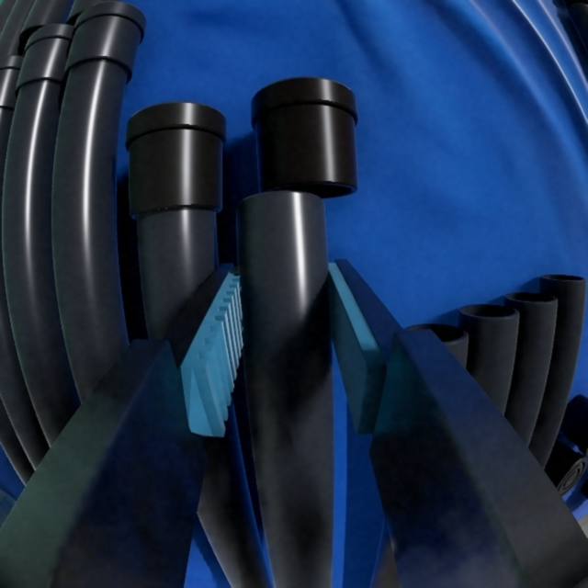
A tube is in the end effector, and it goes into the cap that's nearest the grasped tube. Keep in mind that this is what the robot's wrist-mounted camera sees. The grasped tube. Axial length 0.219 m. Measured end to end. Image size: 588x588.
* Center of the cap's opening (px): [308, 192]
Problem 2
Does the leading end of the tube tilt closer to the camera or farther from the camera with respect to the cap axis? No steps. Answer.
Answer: Farther
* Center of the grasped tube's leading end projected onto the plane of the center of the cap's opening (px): [279, 191]
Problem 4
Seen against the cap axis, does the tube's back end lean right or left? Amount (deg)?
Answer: 0°
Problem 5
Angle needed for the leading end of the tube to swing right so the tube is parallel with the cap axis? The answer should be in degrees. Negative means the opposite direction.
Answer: 0
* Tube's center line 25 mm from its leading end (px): [284, 292]
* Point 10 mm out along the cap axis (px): [310, 225]
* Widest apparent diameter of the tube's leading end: 88 px
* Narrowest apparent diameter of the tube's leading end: 26 px
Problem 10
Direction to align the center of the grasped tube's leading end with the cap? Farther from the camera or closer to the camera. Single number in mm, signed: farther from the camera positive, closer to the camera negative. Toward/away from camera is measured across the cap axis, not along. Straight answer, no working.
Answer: +3.5
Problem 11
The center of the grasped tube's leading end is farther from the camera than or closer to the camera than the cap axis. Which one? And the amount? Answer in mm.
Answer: 3.5 mm closer
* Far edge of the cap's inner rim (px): [307, 199]
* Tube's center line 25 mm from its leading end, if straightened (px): [284, 291]
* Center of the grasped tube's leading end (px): [280, 204]
